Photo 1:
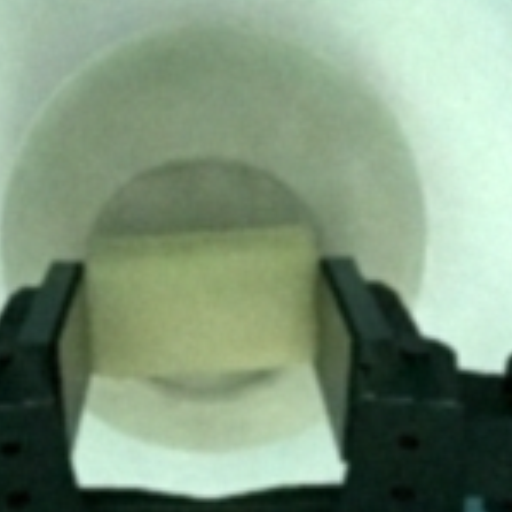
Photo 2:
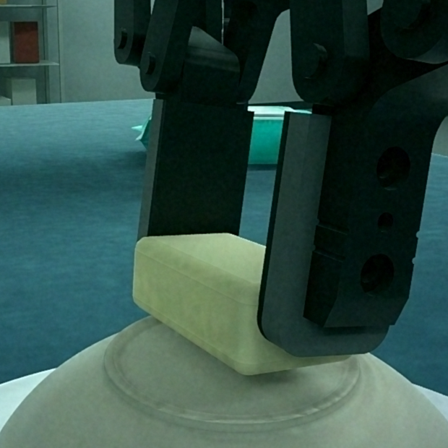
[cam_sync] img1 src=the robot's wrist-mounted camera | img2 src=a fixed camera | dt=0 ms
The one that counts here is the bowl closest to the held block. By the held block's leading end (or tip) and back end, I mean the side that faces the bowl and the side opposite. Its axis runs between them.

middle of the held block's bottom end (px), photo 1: (201, 288)
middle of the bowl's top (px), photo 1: (204, 281)
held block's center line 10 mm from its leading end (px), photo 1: (202, 306)
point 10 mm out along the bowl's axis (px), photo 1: (201, 293)
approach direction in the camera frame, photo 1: [0.09, -0.10, 0.99]
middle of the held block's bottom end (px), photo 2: (232, 332)
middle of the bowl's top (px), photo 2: (230, 356)
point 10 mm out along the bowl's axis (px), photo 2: (231, 309)
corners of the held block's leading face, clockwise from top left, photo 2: (129, 306), (224, 296), (357, 363), (245, 383)
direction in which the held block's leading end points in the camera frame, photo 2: [-0.06, 0.99, 0.11]
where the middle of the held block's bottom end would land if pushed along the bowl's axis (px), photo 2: (232, 357)
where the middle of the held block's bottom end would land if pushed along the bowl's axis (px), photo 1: (202, 282)
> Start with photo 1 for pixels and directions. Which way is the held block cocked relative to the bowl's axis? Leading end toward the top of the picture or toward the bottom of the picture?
up
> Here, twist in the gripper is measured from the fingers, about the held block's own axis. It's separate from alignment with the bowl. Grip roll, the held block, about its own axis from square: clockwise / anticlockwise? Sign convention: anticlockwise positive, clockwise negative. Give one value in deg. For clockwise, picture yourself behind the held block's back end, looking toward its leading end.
3
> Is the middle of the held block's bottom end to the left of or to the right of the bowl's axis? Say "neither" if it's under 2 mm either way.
neither
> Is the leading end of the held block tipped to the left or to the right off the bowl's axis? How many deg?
4 degrees left
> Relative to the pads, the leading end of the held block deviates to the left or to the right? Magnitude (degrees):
0 degrees
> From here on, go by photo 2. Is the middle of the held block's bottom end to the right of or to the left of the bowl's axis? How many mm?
0.4 mm right
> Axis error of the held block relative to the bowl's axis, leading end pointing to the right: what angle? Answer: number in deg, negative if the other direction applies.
-3
